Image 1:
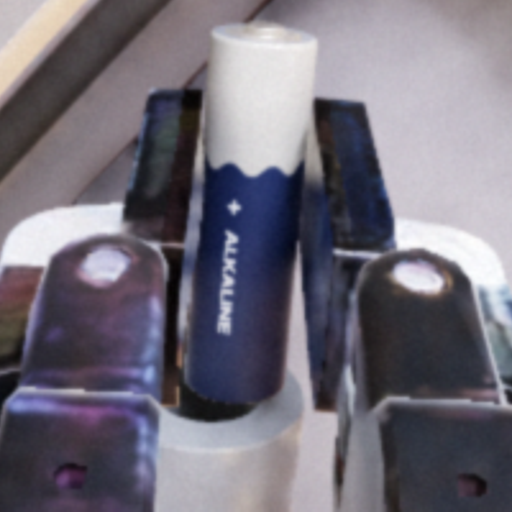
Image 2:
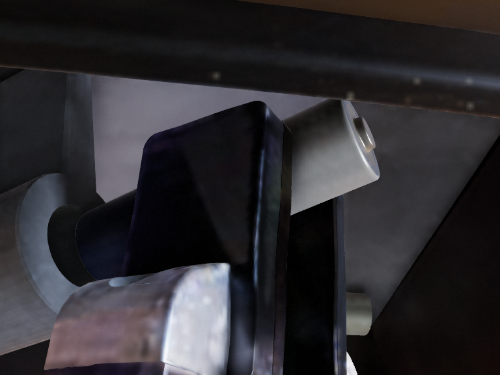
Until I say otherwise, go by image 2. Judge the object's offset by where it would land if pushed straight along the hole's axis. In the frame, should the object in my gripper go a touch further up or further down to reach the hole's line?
up
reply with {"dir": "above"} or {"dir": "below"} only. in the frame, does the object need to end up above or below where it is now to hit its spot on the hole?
{"dir": "above"}
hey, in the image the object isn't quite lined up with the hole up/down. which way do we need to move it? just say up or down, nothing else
up
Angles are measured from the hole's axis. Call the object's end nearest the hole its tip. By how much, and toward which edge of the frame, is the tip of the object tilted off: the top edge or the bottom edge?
2° toward the bottom edge
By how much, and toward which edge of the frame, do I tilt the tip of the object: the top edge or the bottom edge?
2° toward the top edge
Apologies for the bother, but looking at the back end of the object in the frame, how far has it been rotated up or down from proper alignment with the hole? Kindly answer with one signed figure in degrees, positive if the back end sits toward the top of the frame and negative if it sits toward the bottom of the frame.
+2°
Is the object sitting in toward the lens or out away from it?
out
